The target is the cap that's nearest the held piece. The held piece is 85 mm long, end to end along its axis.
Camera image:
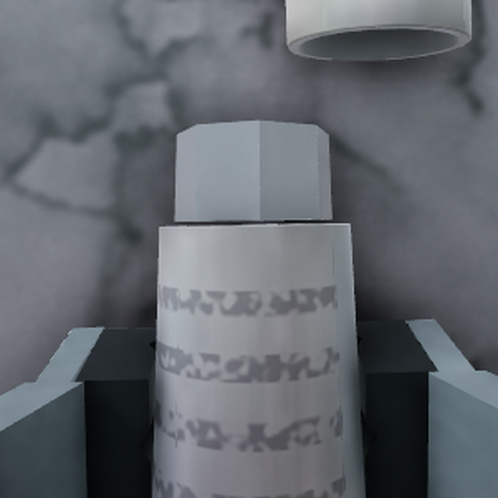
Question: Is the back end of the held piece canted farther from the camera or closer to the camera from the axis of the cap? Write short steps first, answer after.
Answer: If it were straight, the held piece would be seen about 88° from end-on
It's seen about 81° from end-on
Its back end leans 88 - 81 = 7° closer to the camera, so its leading end points farther from the camera
Answer: Closer
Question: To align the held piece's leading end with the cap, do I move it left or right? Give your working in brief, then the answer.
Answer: Leading end at (253, 134), cap at (376, 46)
Gap along the axis ≈ 14.1 mm
Pushed straight in, it lands at (253, 46)
Its miss has a component of 123.2 px left
Scale that way ≈ 6.23 px/mm
Offset = 123.2 / 6.23 = 19.8 mm
Answer: Right
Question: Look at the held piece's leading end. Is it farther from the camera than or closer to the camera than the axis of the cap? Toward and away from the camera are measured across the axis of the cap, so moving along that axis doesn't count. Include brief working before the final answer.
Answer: Leading end at (253, 134), cap at (376, 46)
Gap along the axis ≈ 14.1 mm
Pushed straight in, it lands at (253, 46)
Its miss has a component of 3.7 px closer to the camera
Scale that way ≈ 1.2 px/mm
Offset = 3.7 / 1.2 = 3.1 mm
Answer: Closer
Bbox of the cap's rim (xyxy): [297, 28, 459, 59]
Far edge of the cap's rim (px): (368, 59)
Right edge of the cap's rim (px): (457, 44)
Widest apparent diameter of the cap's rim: 162 px
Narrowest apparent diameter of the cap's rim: 30 px
